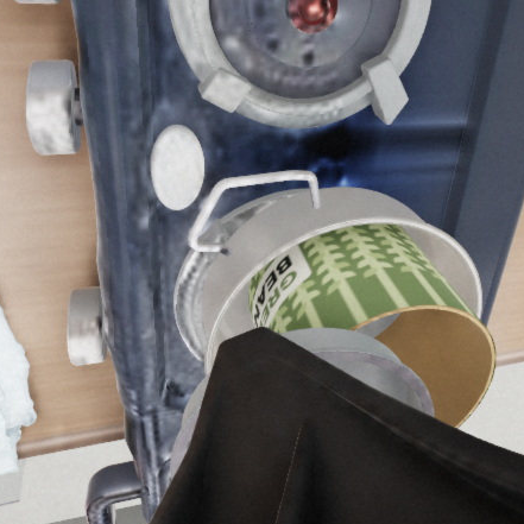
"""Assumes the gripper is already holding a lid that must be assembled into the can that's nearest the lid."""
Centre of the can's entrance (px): (394, 395)
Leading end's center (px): (299, 415)
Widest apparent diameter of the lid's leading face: 234 px
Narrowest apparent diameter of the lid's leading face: 154 px
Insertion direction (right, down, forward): [-0.27, -0.47, 0.84]
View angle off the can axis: 54 deg
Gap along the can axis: 0.0041 m
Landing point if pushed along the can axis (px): (294, 403)
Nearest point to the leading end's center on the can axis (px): (400, 407)
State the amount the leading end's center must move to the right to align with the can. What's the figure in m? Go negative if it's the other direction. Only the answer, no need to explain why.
0.0252
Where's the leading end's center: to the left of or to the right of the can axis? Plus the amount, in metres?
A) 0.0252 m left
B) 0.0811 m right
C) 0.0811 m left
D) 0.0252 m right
A
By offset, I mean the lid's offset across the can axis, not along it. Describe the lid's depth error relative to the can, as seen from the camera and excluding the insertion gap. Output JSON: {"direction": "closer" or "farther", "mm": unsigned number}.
{"direction": "closer", "mm": 14.9}
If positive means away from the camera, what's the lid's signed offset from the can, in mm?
-14.9 mm
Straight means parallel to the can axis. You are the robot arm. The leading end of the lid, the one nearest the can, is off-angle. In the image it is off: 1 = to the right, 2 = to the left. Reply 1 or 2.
1
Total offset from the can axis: 0.0293 m
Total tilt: 4 deg
